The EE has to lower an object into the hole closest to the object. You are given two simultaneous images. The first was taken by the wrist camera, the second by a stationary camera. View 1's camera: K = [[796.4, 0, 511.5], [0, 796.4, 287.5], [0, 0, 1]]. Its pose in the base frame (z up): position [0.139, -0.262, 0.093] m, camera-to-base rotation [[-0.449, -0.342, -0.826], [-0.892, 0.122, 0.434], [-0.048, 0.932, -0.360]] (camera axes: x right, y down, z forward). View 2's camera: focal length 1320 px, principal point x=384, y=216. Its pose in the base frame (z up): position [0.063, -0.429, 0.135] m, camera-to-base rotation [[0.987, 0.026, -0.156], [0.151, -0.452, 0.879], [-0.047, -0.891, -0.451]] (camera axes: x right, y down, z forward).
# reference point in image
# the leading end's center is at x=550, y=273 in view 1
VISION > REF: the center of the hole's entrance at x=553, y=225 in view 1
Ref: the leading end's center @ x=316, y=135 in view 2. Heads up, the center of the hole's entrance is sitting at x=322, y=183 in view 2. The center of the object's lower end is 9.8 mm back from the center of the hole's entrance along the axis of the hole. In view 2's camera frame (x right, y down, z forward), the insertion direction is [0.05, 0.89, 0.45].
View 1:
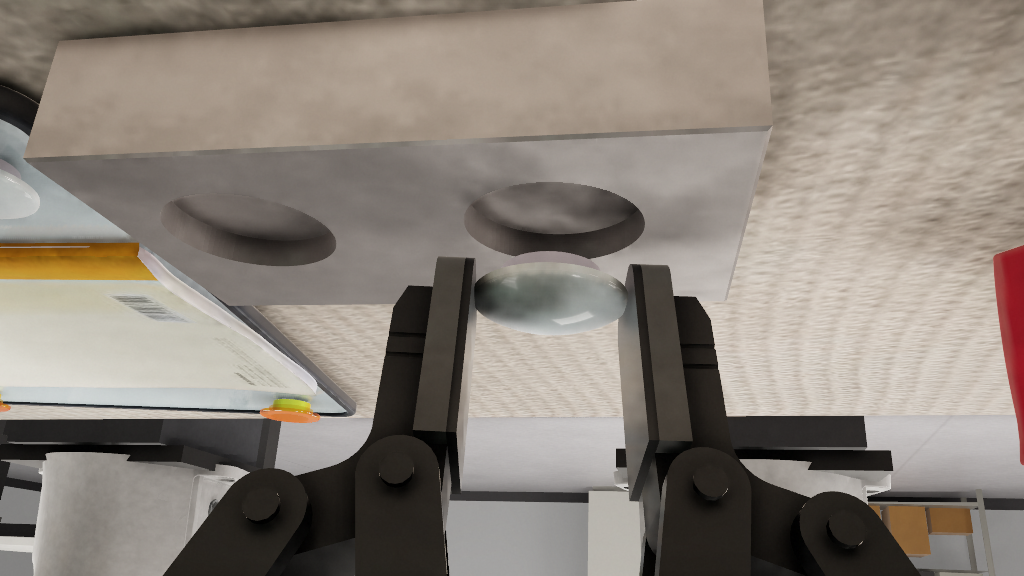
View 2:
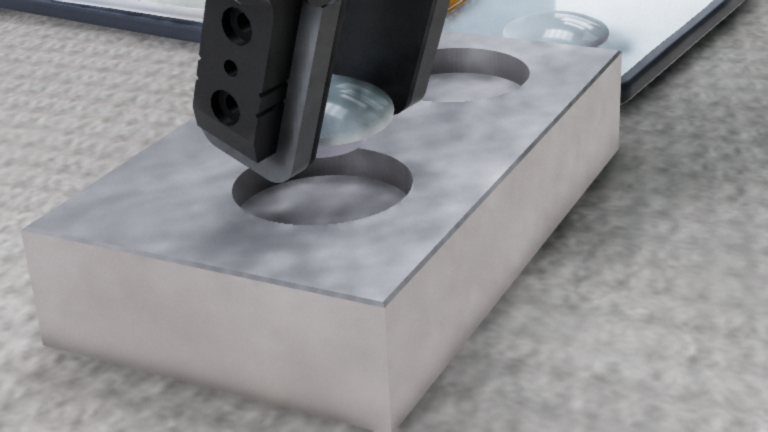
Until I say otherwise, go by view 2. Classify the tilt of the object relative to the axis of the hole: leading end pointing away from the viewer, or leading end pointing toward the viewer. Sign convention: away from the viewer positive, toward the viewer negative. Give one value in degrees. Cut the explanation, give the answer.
2

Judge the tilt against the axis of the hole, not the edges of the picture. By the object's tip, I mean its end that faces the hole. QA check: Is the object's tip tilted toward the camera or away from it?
The tip is tilted 2° away from the camera.

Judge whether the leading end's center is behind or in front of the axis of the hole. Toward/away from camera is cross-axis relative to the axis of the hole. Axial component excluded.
behind

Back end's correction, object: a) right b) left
b

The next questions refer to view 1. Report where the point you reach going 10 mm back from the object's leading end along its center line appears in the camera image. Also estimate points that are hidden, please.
x=549, y=322

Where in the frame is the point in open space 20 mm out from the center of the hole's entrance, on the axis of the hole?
x=550, y=323

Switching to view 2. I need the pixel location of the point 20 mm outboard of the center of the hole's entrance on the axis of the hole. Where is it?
x=315, y=87

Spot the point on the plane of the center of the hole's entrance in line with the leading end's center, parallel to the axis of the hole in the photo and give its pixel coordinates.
x=320, y=182

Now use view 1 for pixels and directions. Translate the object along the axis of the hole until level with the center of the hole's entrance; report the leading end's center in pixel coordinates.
x=552, y=227

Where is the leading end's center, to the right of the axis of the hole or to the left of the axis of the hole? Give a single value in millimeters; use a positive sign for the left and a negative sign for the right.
0

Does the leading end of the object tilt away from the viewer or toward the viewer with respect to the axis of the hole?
away

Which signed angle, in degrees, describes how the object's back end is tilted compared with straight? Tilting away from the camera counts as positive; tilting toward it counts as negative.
-3°
